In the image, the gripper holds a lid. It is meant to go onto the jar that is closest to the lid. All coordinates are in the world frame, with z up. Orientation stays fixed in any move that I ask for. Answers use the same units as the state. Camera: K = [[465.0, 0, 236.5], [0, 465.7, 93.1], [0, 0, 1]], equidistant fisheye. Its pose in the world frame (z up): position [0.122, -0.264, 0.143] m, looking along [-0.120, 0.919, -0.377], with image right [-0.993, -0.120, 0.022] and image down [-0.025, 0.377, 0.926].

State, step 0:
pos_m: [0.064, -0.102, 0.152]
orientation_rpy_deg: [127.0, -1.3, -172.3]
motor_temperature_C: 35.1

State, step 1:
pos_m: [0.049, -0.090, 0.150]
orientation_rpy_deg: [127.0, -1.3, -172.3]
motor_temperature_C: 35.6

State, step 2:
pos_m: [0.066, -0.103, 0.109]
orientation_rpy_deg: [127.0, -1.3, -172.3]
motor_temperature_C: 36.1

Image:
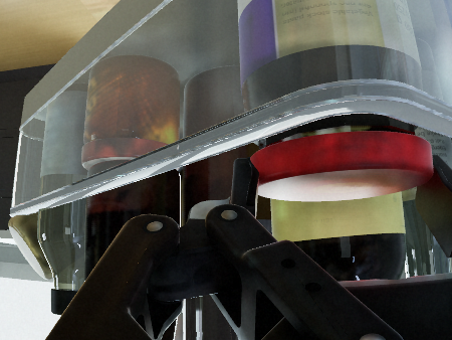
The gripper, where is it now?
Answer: [0.066, -0.103, 0.109]

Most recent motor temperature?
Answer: 36.1 C

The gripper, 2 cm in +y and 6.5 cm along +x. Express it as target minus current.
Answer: [0.065, 0.020, 0.000]

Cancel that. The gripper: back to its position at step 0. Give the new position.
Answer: [0.064, -0.102, 0.152]
